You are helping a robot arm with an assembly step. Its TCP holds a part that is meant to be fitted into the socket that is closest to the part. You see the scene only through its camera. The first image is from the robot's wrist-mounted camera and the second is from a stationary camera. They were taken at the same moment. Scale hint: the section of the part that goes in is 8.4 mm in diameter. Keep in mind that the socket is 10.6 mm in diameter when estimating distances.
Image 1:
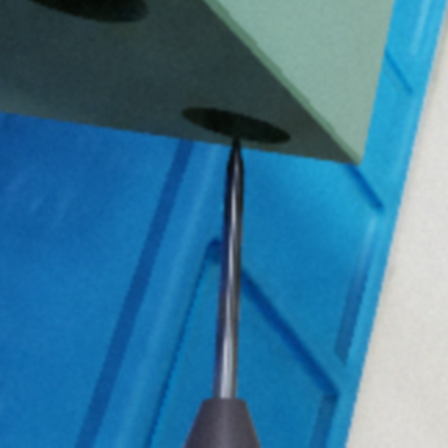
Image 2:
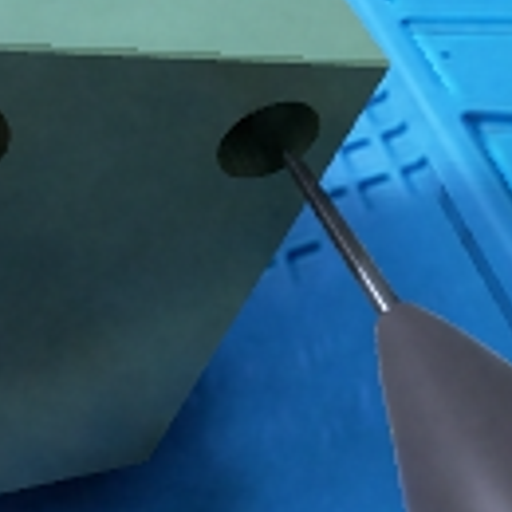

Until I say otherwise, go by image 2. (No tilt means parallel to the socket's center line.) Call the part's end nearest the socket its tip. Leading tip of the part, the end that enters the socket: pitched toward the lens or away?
Away
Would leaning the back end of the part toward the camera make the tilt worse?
Yes
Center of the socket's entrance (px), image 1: (235, 126)
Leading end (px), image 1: (236, 138)
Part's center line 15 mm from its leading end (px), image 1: (229, 295)
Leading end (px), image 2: (285, 149)
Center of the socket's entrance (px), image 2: (269, 141)
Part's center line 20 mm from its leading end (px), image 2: (377, 288)
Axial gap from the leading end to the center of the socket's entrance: 0.7 mm
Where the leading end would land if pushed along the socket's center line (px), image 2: (282, 143)
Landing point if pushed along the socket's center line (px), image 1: (238, 130)
